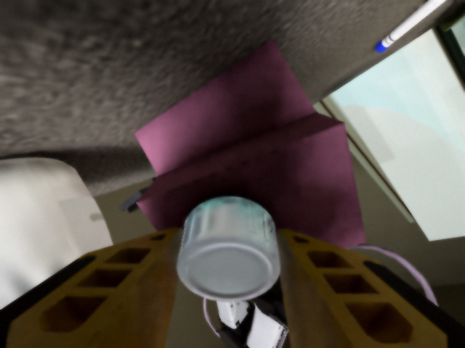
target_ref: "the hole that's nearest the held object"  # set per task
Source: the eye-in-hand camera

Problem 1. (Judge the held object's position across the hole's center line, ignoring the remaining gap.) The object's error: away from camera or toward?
Toward the camera.
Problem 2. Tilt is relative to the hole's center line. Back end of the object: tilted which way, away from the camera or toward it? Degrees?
Away from the camera, 4°
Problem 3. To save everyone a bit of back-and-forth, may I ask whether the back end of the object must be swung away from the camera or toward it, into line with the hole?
Toward
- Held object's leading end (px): (229, 232)
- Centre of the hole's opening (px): (228, 233)
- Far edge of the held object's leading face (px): (228, 262)
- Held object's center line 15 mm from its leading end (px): (228, 257)
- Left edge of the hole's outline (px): (181, 232)
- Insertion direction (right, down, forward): [0.01, -0.42, 0.91]
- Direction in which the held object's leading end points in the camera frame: [0.01, -0.48, 0.88]
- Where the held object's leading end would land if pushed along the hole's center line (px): (229, 228)
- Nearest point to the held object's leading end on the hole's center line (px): (228, 237)
